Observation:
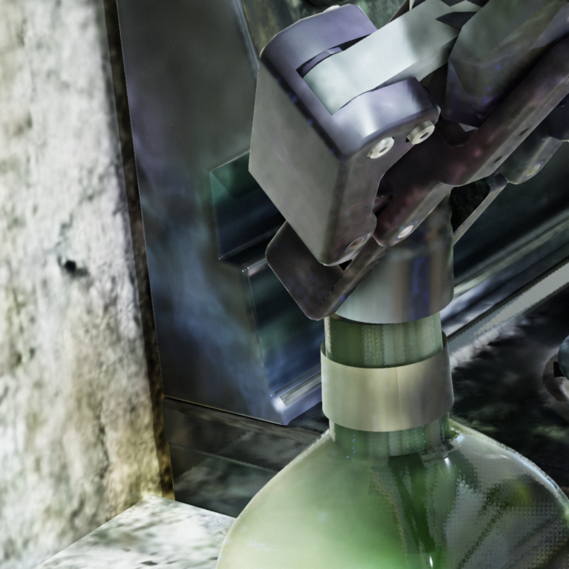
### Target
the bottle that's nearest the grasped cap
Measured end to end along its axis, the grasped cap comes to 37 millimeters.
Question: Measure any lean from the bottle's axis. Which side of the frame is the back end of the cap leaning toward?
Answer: Right
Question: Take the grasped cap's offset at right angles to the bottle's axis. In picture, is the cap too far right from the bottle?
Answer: Yes
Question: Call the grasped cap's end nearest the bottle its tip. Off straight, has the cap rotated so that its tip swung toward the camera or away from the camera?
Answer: Away from the camera
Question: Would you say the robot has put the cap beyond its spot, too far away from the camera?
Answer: No
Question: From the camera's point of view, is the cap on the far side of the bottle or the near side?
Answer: The near side
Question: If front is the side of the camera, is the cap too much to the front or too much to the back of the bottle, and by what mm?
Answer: Too much to the front, 4.7 mm.
